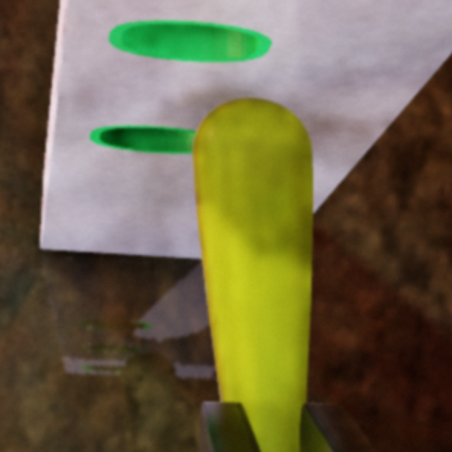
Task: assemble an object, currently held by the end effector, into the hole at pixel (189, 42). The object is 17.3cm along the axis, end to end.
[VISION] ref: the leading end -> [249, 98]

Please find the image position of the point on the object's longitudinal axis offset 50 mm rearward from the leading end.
[259, 354]

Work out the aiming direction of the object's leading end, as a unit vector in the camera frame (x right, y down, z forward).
[-0.01, -0.99, 0.14]

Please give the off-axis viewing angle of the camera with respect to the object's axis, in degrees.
69 degrees

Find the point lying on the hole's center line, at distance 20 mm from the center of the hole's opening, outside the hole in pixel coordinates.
[188, 142]

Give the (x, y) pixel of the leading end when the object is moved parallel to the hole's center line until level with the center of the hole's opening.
[249, 80]

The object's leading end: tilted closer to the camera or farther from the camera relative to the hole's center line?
closer

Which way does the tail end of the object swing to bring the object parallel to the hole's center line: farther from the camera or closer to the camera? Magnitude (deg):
closer, 7 degrees

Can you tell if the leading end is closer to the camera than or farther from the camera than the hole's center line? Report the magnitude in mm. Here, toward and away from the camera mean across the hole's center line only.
farther, 14.6 mm

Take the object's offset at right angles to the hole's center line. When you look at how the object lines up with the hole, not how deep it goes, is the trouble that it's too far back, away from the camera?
Yes

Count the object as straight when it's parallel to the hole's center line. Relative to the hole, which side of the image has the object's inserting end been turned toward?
Left
